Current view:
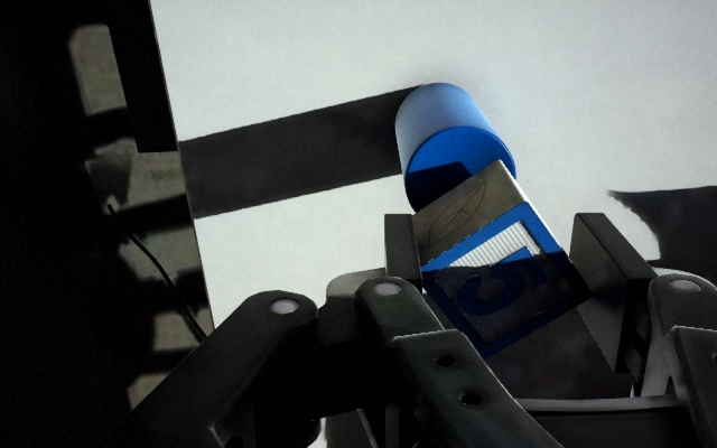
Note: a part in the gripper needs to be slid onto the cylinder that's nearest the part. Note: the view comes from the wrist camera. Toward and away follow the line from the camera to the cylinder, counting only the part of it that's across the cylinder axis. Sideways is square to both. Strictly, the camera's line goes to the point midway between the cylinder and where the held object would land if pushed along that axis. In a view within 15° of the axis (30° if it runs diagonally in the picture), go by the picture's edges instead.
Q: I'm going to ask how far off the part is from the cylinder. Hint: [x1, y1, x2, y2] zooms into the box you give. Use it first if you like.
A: [360, 10, 670, 320]
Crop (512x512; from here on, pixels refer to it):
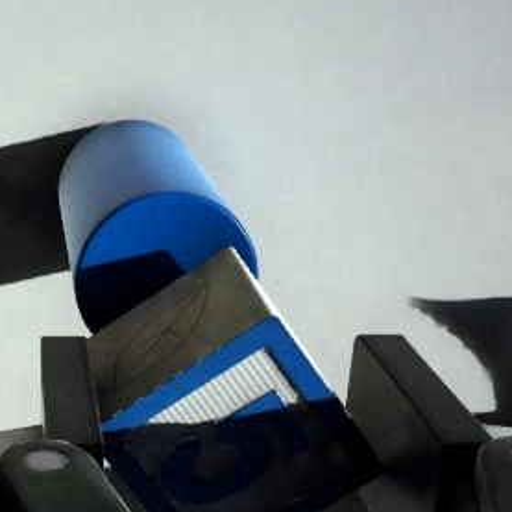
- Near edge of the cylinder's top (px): (135, 198)
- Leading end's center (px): (200, 366)
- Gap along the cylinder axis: 5.3 mm
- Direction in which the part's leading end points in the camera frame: [0.00, -0.39, 0.92]
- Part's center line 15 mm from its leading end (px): (216, 407)
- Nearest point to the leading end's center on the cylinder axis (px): (170, 294)
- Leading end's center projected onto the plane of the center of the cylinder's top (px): (195, 353)
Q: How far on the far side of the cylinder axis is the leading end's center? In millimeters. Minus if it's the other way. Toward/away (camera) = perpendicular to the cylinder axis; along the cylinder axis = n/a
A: 13.3
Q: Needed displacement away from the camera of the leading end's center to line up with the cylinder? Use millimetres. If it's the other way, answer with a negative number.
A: -13.3
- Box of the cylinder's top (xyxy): [74, 193, 260, 367]
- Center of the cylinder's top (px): (166, 282)
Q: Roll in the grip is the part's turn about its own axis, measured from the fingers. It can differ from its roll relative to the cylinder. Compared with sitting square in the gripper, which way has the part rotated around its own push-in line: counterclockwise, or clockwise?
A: It has rotated counterclockwise, by 36 degrees.
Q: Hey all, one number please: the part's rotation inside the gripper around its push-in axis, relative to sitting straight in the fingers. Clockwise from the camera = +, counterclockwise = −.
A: -36°
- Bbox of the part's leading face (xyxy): [70, 242, 328, 479]
